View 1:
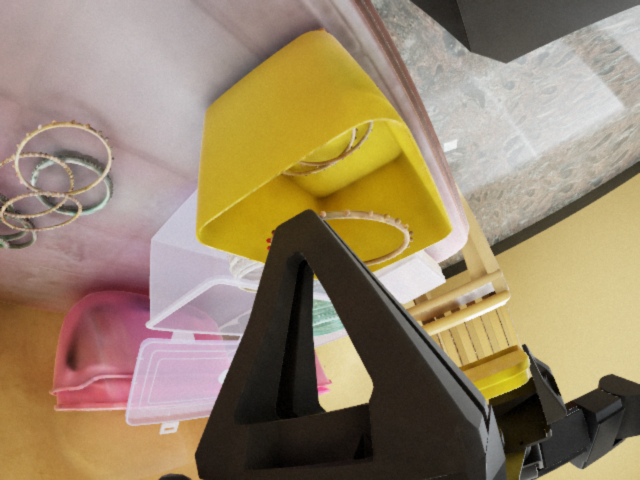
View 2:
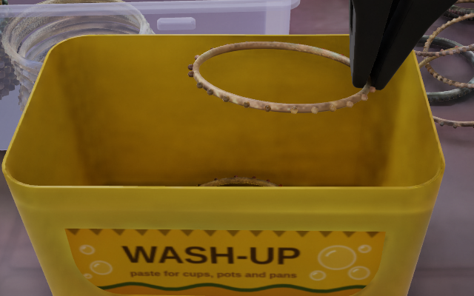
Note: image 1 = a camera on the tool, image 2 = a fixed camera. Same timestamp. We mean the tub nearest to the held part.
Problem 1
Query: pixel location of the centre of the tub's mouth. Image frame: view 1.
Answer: (356, 235)

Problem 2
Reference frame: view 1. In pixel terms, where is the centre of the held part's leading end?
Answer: (340, 243)

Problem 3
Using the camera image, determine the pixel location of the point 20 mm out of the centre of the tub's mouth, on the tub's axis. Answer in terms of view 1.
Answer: (370, 275)

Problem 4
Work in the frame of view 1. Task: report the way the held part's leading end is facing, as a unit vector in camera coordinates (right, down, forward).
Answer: [-0.03, -0.92, 0.39]

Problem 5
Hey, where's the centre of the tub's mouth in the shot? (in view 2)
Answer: (224, 102)

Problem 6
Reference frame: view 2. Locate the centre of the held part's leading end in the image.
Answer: (281, 77)

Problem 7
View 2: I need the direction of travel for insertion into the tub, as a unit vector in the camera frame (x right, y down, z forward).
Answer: [0.03, 0.77, 0.63]

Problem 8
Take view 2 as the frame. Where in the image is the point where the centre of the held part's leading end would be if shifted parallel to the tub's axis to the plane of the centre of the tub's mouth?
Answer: (281, 98)

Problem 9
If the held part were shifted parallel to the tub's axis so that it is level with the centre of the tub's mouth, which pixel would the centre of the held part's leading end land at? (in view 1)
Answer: (334, 226)

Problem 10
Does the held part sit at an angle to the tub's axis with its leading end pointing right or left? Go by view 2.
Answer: left

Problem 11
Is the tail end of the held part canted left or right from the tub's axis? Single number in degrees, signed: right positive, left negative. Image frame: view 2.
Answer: 5

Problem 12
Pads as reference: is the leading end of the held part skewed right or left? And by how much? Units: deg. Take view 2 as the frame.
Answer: Can't tell exactly from this view: probably between 14° left and 14° right. I'd look again from closer, or from another side.

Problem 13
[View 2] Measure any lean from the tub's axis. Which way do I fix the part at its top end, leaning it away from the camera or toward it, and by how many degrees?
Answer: Toward the camera, 13°

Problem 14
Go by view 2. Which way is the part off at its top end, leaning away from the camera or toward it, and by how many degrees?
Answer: Away from the camera, 13°

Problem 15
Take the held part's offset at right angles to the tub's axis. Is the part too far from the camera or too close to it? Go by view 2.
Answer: Too far from the camera, by 1.5 mm.

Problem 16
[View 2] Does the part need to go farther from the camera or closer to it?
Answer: Closer to the camera, by 1.5 mm.
